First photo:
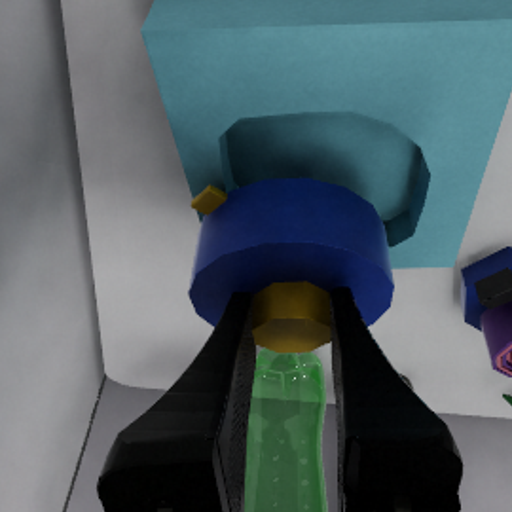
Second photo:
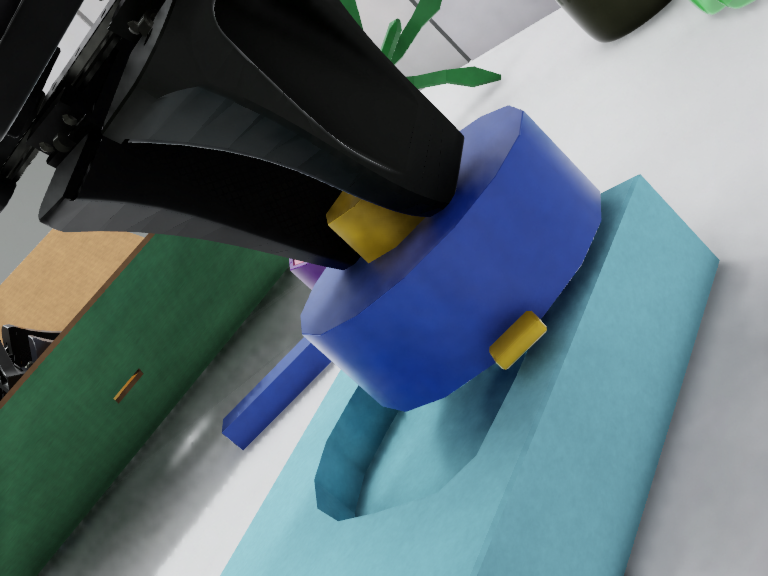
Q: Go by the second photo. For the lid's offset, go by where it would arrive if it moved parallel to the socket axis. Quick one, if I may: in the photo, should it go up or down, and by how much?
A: Down, 26.6 mm

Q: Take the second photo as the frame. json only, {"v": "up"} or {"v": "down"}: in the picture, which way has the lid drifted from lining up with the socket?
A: {"v": "up"}

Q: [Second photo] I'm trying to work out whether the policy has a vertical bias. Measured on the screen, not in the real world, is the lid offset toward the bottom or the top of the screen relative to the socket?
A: Top
